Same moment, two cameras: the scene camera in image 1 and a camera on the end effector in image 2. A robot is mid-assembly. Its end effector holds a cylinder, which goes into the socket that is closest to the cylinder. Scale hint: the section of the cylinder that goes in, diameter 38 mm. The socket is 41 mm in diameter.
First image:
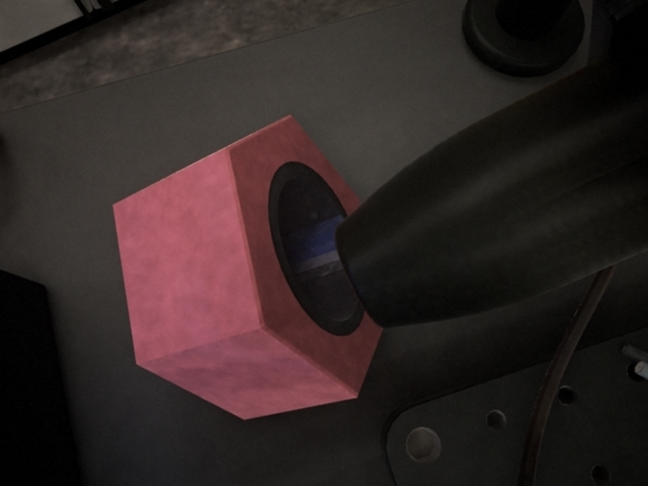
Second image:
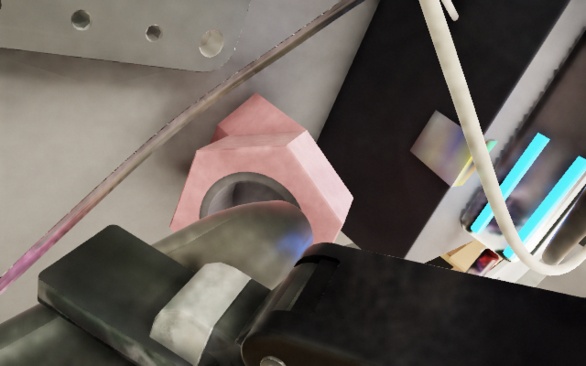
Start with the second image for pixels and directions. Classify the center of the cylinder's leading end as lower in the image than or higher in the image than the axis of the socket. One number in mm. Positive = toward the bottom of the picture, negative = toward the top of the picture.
-6.0
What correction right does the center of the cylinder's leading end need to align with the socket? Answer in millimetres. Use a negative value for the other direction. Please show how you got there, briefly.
Leading end at [286, 229], socket at [251, 226]
Gap along the axis ≈ 13.8 mm
Pushed straight in, it lands at [295, 217]
Its miss has a component of 44.5 px right
Scale that way ≈ 2.27 px/mm
Offset = 44.5 / 2.27 = 19.6 mm
Final answer: -19.6
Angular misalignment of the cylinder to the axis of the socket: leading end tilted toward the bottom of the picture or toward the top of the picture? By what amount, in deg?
3 degrees up
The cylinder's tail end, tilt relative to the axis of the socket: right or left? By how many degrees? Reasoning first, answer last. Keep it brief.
Leading end at [286, 229]
50 mm back along its center line: [199, 294]
If it were straight, that would be at [241, 295]
The difference has a component of 46.2 px left
At about 3.24 px/mm, that's 46.2 / 3.24 = 14.3 mm
Its tail end leans asin(14.3 / 50) = 17° that way, so its leading end points right
Final answer: 17 degrees left
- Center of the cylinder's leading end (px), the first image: [355, 279]
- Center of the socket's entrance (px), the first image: [323, 246]
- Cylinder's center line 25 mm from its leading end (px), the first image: [458, 231]
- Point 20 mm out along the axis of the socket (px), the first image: [390, 223]
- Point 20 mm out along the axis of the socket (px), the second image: [234, 245]
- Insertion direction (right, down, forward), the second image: [0.24, -0.27, 0.93]
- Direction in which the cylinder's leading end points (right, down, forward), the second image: [0.51, -0.30, 0.81]
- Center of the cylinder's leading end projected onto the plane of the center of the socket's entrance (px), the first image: [304, 295]
